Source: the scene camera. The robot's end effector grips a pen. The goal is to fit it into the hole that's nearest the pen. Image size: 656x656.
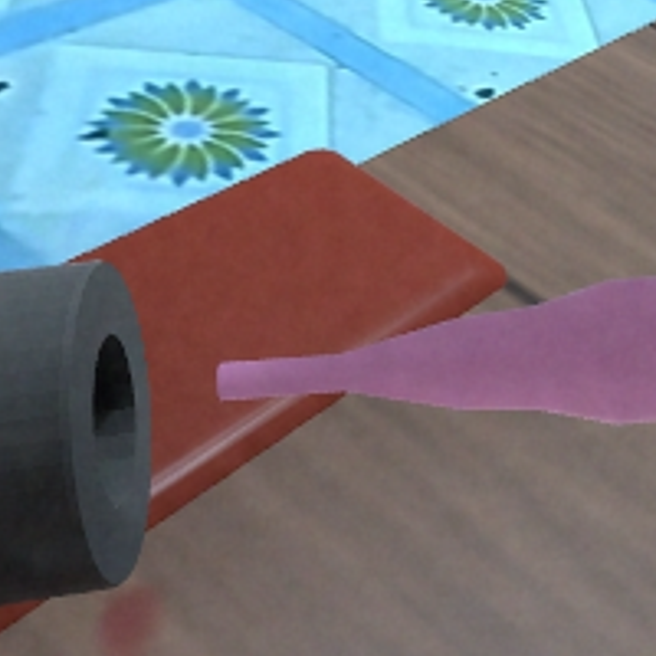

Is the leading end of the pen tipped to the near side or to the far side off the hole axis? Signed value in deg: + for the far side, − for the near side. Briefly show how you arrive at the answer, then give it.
If it were straight, the pen would be seen about 81° from end-on
It's seen about 79° from end-on
Its rear end leans 81 - 79 = 2° to the near side, so its leading end points to the far side
Answer: 2
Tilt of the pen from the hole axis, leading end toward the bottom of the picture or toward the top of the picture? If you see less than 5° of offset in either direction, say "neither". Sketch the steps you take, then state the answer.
Leading end at [220, 381]
30 mm back along its center line: [613, 350]
If it were straight, that would be at [609, 331]
The difference has a component of 19.8 px toward the bottom of the picture
At about 12.92 px/mm, that's 19.8 / 12.92 = 1.5 mm
Its rear end leans asin(1.5 / 30) = 3° that way, so its leading end points toward the top of the picture
Answer: neither
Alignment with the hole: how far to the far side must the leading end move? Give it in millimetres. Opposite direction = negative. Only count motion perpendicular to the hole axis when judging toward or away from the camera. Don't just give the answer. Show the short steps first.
Leading end at [220, 381], hole at [115, 418]
Gap along the axis ≈ 8.9 mm
Pushed straight in, it lands at [97, 397]
Its miss has a component of 17.1 px to the near side
Scale that way ≈ 3.46 px/mm
Offset = 17.1 / 3.46 = 4.9 mm
Answer: 4.9
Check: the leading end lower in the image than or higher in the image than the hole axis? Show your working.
Leading end at [220, 381], hole at [115, 418]
Gap along the axis ≈ 8.9 mm
Pushed straight in, it lands at [97, 397]
Its miss has a component of 22.6 px toward the top of the picture
Scale that way ≈ 13.41 px/mm
Offset = 22.6 / 13.41 = 1.7 mm
Answer: Higher
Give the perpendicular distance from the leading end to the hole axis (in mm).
5.2 mm
